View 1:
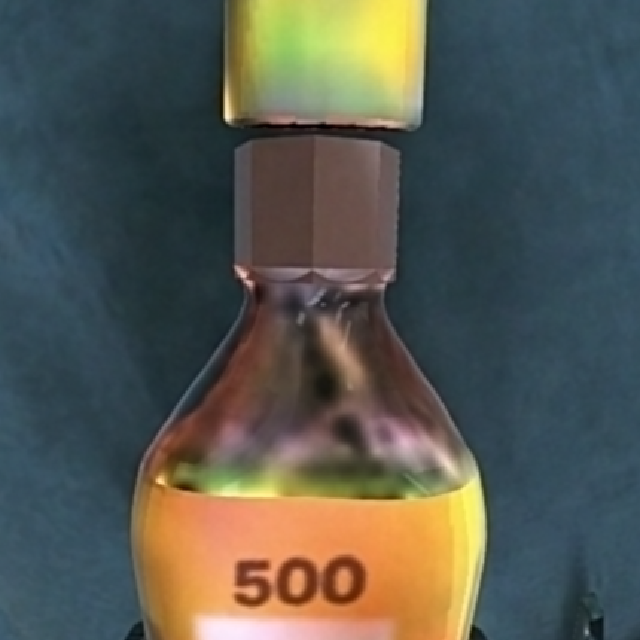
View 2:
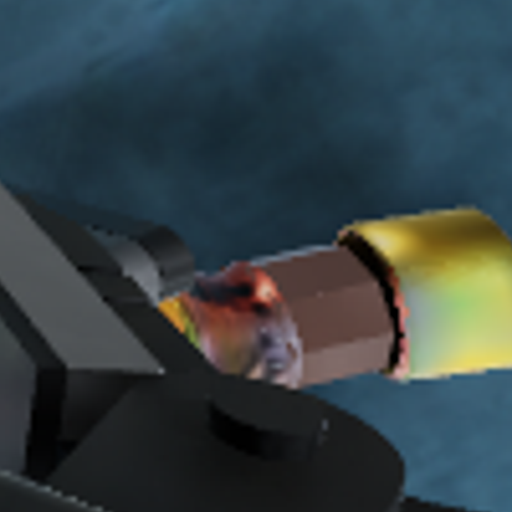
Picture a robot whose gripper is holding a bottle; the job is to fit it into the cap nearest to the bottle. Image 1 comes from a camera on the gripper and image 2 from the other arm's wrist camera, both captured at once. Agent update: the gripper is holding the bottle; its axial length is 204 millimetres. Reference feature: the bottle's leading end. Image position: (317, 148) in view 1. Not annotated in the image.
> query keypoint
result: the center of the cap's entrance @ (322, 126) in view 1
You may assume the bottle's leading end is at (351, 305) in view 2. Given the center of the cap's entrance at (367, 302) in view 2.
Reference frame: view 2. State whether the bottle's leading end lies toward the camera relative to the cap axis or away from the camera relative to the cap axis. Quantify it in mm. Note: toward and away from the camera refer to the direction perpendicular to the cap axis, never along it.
2 mm toward
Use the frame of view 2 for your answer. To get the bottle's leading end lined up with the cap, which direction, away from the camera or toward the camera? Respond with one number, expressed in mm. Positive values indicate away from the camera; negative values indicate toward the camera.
2
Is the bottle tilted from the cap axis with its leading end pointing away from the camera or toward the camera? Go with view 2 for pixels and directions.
away
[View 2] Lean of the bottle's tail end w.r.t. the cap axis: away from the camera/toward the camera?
toward
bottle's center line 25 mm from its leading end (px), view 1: (314, 289)
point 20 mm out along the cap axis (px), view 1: (319, 235)
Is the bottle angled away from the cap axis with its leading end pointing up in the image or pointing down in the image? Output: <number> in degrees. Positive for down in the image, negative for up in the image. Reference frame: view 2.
-4
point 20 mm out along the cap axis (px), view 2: (271, 316)
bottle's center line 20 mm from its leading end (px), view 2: (263, 325)
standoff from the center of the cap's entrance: 4 mm
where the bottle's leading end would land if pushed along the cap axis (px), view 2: (371, 302)
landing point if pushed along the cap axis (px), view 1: (317, 125)
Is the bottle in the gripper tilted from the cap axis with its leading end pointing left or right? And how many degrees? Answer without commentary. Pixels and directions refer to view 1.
0°
